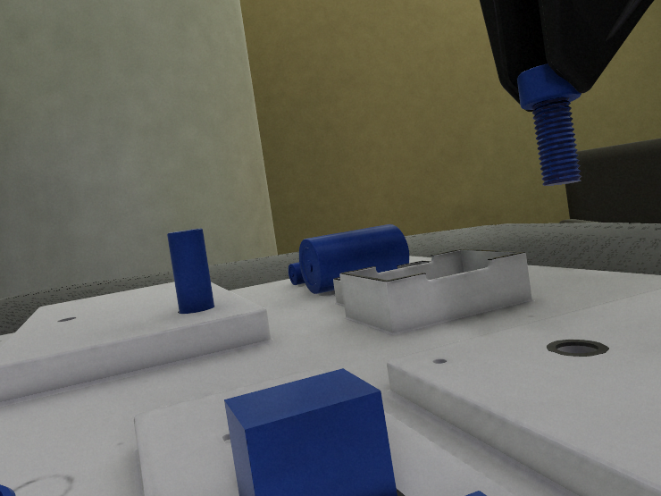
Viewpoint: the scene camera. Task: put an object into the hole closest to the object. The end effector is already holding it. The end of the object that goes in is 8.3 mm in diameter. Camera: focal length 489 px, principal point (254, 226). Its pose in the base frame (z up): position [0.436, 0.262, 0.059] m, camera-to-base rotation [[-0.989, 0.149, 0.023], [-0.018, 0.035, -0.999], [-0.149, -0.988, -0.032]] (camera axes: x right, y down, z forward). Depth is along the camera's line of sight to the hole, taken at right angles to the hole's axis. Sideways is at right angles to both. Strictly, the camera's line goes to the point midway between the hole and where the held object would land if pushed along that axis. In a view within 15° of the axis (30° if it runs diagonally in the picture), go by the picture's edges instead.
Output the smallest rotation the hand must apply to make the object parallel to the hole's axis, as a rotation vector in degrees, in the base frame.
[-5, 3, 0]

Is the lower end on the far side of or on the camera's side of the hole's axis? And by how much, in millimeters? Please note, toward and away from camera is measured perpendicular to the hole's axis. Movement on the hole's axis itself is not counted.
1.7 mm to the far side

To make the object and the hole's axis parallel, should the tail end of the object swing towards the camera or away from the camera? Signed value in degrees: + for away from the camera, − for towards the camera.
-6

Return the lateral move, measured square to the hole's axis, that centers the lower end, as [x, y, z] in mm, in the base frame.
[2.1, 0.8, 0.0]

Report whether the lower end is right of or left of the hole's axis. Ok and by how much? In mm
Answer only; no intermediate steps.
1.4 mm right

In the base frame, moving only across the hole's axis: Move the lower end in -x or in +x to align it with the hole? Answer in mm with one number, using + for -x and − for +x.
-2.1

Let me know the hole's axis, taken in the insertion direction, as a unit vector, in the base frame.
[0.00, 0.00, -1.00]
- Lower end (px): (562, 183)
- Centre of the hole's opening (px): (576, 347)
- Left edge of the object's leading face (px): (542, 186)
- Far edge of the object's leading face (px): (562, 184)
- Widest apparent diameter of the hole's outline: 43 px
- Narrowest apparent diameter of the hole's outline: 11 px
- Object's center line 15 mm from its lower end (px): (554, 122)
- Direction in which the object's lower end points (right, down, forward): [0.10, 0.99, -0.06]
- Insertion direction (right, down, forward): [0.15, 0.99, 0.03]
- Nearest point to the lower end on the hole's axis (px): (555, 184)
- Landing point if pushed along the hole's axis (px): (583, 345)
